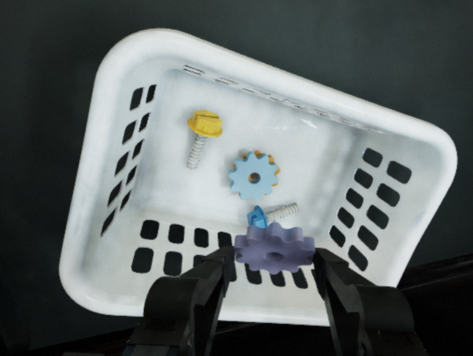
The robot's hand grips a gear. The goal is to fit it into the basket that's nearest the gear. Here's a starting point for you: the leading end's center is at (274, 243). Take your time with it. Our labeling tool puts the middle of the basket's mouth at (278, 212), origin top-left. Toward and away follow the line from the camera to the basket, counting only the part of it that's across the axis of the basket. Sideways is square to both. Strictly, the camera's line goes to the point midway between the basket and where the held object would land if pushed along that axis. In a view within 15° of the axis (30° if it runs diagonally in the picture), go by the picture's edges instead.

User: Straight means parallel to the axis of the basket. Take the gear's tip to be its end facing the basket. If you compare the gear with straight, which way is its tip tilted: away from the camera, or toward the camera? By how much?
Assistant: Toward the camera, 18.0 degrees
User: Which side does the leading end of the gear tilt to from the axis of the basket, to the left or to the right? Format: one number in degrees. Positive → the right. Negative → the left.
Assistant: 22.9
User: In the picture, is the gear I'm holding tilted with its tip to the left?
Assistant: No
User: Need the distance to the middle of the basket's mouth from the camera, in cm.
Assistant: 22.6 cm
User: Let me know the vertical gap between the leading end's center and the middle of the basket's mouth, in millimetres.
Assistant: 29.8 mm
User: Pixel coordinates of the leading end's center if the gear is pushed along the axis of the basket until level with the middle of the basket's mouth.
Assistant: (263, 219)
